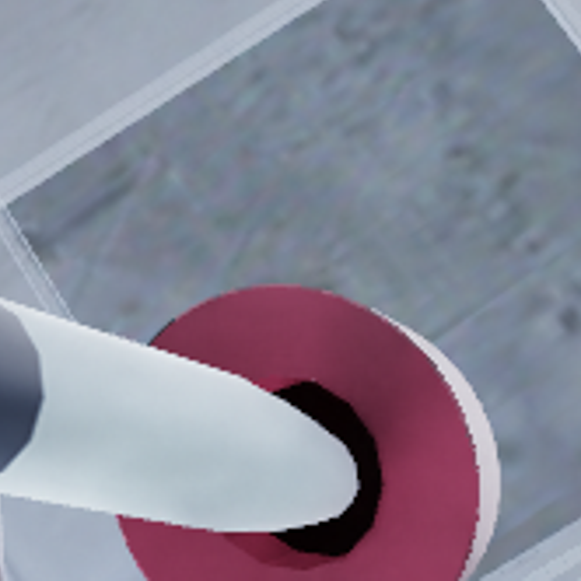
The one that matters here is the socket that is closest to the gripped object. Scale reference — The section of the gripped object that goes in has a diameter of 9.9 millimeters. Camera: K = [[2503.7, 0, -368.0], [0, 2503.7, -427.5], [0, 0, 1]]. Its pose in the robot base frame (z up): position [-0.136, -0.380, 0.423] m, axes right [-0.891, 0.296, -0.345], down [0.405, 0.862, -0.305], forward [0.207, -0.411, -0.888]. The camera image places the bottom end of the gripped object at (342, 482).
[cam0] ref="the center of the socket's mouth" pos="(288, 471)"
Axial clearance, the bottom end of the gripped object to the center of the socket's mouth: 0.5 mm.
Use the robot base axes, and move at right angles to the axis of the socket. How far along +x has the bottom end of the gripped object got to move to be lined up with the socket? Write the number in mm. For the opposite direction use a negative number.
3.7

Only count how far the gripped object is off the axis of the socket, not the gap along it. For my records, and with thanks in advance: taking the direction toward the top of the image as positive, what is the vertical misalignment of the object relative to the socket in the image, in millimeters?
-0.8 mm

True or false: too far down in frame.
True

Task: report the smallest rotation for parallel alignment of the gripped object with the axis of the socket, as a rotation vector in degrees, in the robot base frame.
[-8, -9, 0]

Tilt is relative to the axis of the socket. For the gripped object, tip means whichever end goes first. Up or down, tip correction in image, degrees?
Up 5°

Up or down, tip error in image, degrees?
Down 5°

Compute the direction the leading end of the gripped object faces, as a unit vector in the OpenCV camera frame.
[0.52, 0.36, 0.78]

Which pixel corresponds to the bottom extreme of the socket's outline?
(296, 570)

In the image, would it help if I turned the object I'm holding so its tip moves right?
No

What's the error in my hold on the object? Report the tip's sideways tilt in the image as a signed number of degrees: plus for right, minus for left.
11°

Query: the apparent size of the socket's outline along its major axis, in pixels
201 px

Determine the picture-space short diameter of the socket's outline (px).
178 px

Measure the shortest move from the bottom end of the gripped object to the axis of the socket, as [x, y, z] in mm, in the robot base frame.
[3.7, -2.0, 0.0]

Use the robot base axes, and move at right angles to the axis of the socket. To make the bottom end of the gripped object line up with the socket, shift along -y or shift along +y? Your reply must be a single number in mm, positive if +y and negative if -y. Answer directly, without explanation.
-2.0

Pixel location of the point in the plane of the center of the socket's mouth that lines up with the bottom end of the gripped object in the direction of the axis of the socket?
(342, 482)
